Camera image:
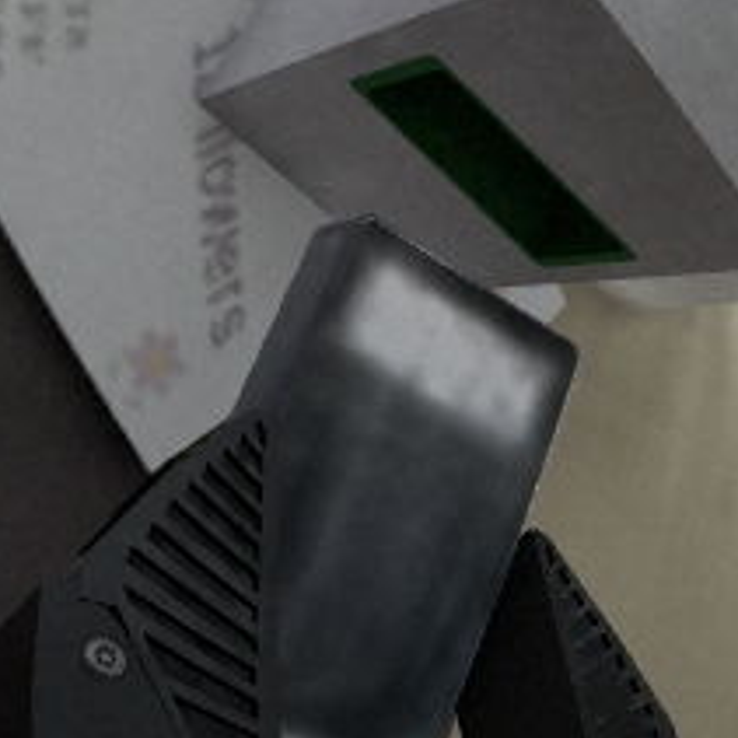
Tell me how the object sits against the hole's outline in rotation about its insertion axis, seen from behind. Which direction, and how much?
Counterclockwise, 8 degrees
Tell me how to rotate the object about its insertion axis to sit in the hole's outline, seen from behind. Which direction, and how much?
Clockwise, 8 degrees
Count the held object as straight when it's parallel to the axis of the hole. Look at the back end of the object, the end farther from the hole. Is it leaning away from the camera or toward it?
Away
